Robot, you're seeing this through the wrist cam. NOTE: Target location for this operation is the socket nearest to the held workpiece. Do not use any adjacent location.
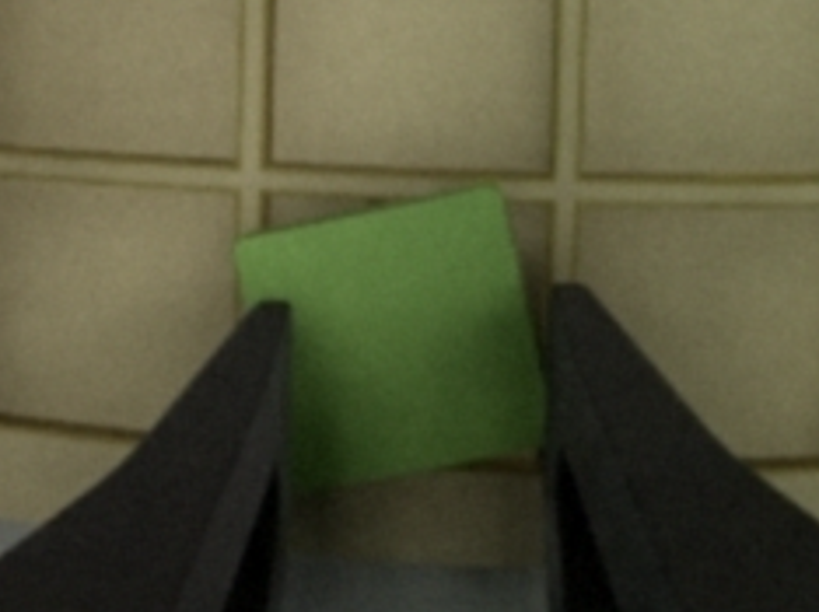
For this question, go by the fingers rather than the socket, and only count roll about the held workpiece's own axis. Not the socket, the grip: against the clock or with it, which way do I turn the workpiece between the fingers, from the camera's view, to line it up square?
with

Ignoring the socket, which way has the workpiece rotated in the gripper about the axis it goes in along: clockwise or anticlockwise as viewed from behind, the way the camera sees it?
anticlockwise

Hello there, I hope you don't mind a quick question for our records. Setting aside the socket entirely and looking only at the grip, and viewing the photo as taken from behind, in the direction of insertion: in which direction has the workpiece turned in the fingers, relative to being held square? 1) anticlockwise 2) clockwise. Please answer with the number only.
1

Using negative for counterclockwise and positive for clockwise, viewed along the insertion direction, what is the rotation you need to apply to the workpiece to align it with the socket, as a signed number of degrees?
+14.6°
